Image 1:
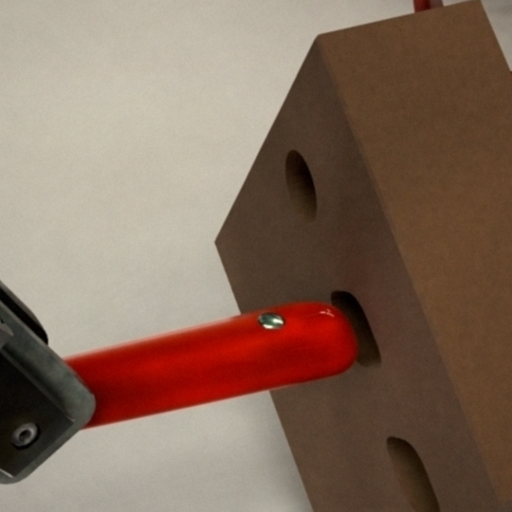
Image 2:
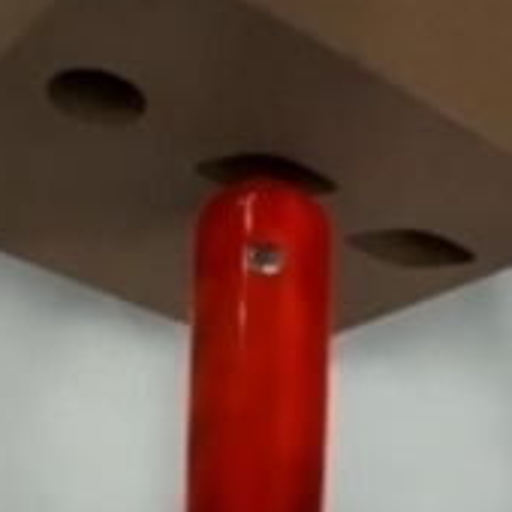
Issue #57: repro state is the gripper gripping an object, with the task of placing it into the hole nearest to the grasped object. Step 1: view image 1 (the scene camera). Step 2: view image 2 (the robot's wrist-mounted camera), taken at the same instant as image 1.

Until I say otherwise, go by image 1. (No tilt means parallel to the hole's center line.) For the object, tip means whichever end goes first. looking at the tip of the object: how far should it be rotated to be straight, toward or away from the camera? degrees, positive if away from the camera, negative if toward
-8°
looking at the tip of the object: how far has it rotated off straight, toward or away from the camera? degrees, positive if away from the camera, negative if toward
+8°
